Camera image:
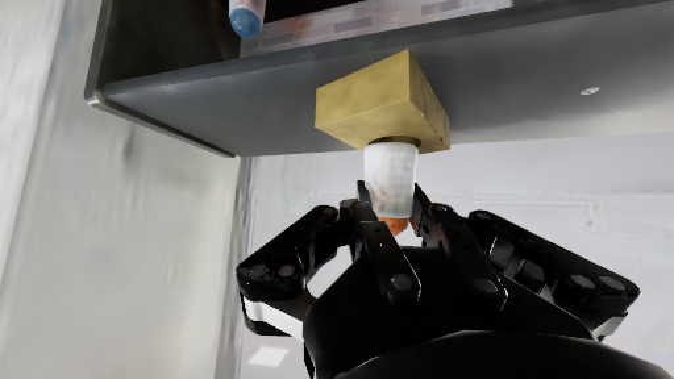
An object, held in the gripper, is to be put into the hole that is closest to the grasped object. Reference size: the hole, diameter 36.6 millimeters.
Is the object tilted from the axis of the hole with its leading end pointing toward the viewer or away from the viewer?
Toward

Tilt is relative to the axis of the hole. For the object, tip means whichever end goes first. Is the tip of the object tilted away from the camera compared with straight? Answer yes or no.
no

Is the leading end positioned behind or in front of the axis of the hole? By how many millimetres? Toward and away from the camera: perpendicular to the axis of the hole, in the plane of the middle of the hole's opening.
Hard to tell from this view: somewhere between 12.0 mm in front and 0.0 mm. I'd look again from closer, or from another side.

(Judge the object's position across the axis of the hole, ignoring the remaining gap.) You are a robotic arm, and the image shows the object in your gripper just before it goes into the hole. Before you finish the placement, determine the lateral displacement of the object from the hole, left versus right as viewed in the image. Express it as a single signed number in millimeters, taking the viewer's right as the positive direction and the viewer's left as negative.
-2.3 mm

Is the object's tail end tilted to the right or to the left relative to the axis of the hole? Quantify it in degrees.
2.6 degrees left

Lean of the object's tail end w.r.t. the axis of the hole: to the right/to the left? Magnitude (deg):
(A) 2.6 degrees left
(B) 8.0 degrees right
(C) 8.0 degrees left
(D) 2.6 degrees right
A
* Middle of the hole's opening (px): (393, 145)
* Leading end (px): (390, 146)
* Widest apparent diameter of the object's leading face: 52 px
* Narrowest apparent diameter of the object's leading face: 10 px
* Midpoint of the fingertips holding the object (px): (384, 194)
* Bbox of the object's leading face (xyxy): [364, 141, 417, 151]
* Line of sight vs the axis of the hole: 70.8 degrees
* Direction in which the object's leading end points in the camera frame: [0.04, -1.00, 0.00]
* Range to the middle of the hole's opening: 16.9 cm
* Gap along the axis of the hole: 2.8 mm
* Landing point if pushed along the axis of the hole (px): (390, 142)
